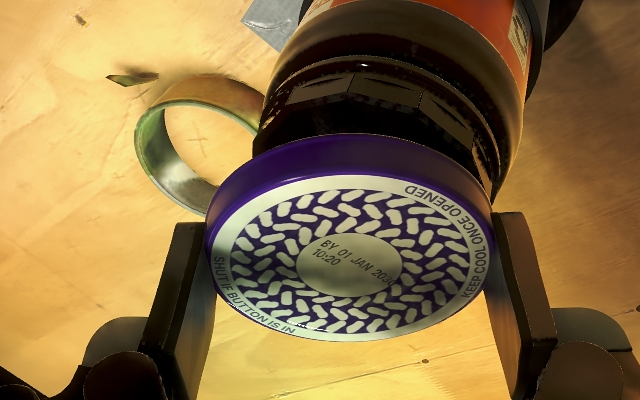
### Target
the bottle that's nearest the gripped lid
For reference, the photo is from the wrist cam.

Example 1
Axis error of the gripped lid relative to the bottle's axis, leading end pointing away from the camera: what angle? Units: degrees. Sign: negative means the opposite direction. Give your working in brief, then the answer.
Leading end at [348, 237]
10 mm back along its center line: [349, 272]
If it were straight, that would be at [337, 269]
The difference has a component of 0.3 px further from the camera
At about 2.75 px/mm, that's 0.3 / 2.75 = 0.1 mm
Its tail end leans asin(0.1 / 10) = 1° that way, so its leading end points nearer to the camera
=> -1
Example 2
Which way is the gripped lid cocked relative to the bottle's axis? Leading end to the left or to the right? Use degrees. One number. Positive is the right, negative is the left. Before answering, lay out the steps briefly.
Leading end at [348, 237]
10 mm back along its center line: [349, 272]
If it were straight, that would be at [337, 269]
The difference has a component of 12.1 px to the right
At about 4.46 px/mm, that's 12.1 / 4.46 = 2.7 mm
Its tail end leans asin(2.7 / 10) = 16° that way, so its leading end points to the left
=> -16
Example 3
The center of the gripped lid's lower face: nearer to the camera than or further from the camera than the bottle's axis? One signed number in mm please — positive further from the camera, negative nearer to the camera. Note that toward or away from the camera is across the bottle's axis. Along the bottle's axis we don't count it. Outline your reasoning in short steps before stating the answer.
Leading end at [348, 237], bottle at [363, 194]
Gap along the axis ≈ 13.3 mm
Pushed straight on, it lands at [361, 199]
Its miss has a component of 5.1 px further from the camera
Scale that way ≈ 2.83 px/mm
Offset = 5.1 / 2.83 = 1.8 mm
=> 1.8
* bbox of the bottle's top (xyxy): [251, 92, 488, 275]
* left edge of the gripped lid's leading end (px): [205, 220]
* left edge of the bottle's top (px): [249, 155]
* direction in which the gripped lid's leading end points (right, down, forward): [0.01, -0.74, 0.67]
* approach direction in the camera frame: [0.28, -0.67, 0.69]
